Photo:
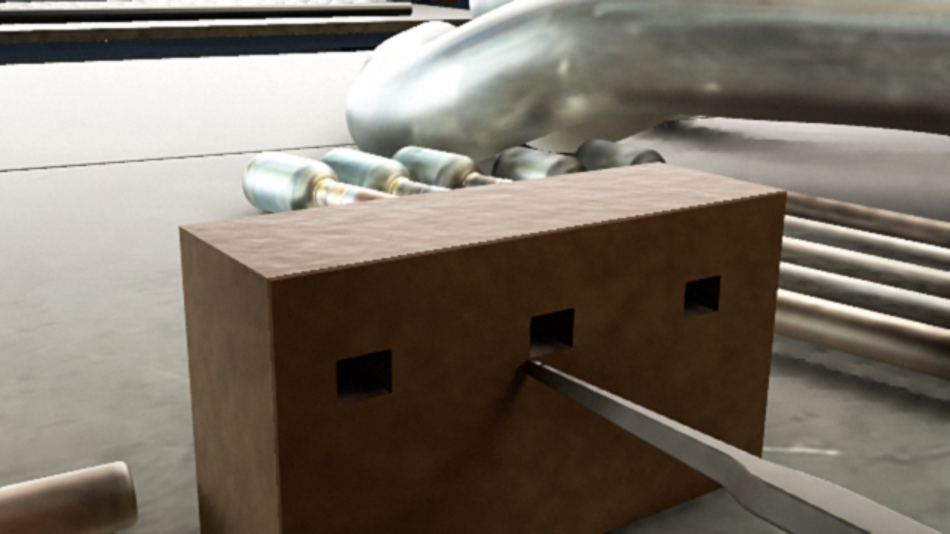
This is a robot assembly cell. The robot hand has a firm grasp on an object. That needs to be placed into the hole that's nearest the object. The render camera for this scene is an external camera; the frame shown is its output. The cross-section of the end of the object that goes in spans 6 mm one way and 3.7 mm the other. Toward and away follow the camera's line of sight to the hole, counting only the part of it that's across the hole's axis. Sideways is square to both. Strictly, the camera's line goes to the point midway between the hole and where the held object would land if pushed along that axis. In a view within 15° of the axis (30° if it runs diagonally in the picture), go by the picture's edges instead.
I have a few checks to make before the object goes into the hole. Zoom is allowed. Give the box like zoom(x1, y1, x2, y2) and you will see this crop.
zoom(450, 260, 640, 450)
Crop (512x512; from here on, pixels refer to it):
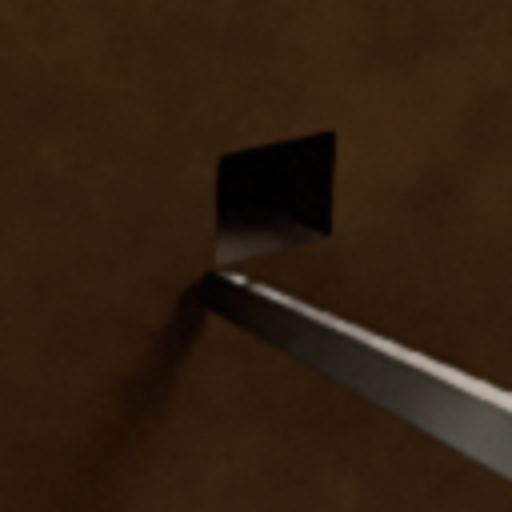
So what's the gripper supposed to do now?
Turn the object 21 deg anticlockwise, as seen from its back end. Move the object 7.3 mm toward the top of the picture and 2.4 mm away from the viewer. Then push it straight in.
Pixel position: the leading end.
(211, 286)
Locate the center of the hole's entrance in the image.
(276, 197)
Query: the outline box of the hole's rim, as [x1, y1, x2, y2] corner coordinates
[215, 129, 335, 266]
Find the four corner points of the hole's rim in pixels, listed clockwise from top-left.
(218, 156), (335, 129), (331, 237), (215, 266)
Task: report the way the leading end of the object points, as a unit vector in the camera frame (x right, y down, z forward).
[-0.58, -0.23, 0.78]
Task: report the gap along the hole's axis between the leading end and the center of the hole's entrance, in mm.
0.6 mm
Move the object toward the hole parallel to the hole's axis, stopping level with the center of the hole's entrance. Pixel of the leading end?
(206, 283)
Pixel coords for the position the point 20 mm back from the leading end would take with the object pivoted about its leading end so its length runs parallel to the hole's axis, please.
(409, 386)
